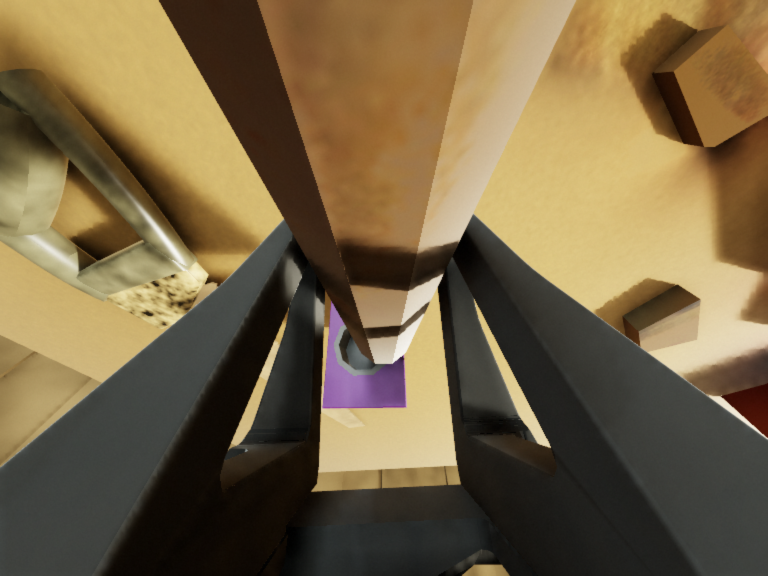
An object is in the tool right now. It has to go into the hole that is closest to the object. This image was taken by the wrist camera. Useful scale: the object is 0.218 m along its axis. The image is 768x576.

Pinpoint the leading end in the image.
(383, 337)
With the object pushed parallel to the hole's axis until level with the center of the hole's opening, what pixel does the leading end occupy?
(385, 342)
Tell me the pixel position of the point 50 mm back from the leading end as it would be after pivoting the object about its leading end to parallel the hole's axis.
(374, 316)
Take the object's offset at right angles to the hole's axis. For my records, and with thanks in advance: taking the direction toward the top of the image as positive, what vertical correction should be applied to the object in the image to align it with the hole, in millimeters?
-1.2 mm
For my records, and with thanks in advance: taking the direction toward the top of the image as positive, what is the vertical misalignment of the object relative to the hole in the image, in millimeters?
+1.2 mm
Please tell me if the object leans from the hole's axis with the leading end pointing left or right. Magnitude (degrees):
left, 5 deg
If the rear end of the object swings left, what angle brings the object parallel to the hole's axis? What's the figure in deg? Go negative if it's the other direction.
5
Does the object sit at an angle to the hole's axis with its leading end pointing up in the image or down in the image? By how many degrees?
down, 1 deg
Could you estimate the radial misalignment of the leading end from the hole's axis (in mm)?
16.2 mm
